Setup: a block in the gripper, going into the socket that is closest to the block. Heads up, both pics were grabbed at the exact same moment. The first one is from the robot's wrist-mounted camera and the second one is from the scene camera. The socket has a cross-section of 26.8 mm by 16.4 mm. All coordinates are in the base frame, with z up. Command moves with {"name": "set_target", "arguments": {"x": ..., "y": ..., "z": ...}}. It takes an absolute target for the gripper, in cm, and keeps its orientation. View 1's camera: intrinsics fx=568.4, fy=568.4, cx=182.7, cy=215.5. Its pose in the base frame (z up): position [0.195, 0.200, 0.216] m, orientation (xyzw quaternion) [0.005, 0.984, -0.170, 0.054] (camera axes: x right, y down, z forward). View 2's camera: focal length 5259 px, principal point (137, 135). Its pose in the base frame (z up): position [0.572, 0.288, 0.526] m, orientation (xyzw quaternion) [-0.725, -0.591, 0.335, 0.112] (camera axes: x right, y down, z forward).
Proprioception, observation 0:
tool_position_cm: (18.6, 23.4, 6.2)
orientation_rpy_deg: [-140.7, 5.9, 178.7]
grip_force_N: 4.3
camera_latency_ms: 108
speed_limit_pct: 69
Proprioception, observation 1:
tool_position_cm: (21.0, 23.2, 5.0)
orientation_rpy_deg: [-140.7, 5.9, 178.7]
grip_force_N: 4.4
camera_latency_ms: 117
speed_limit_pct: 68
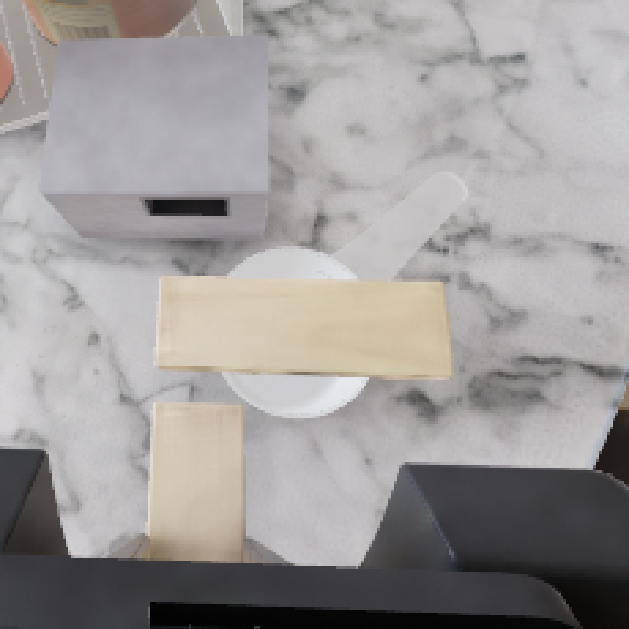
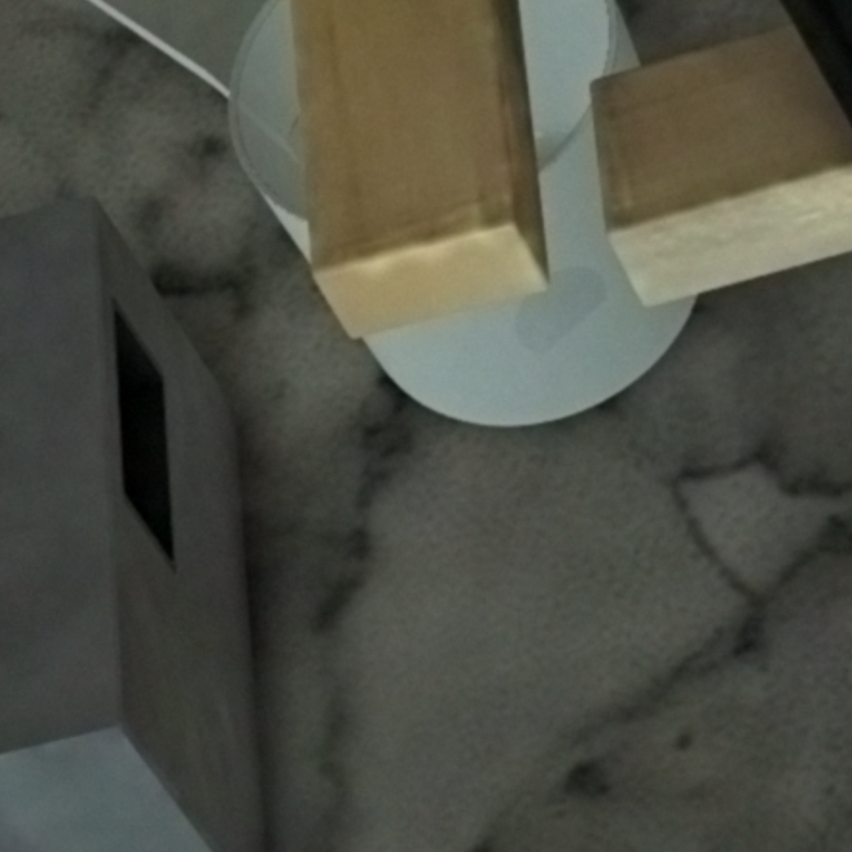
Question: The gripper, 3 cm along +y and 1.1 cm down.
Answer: {"name": "set_target", "arguments": {"x": 21.0, "y": 26.2, "z": 3.9}}
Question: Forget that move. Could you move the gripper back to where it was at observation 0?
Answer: {"name": "set_target", "arguments": {"x": 18.6, "y": 23.4, "z": 6.2}}
